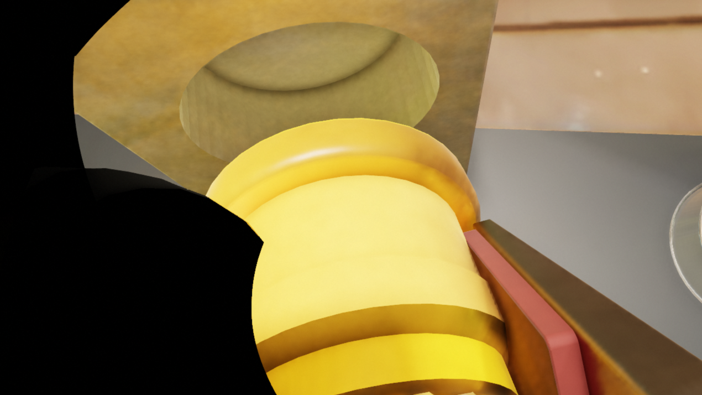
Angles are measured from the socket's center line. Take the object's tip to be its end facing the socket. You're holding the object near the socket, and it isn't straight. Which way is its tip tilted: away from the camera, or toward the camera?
away

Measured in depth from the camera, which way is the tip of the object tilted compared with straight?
Away from the camera

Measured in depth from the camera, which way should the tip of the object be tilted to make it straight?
Toward the camera

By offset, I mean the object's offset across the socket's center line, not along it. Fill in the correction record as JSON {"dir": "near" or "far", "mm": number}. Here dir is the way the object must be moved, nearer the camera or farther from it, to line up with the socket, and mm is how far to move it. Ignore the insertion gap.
{"dir": "near", "mm": 1}

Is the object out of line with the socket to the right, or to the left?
right

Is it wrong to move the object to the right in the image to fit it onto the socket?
Yes

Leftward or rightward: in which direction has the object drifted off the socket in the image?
Rightward
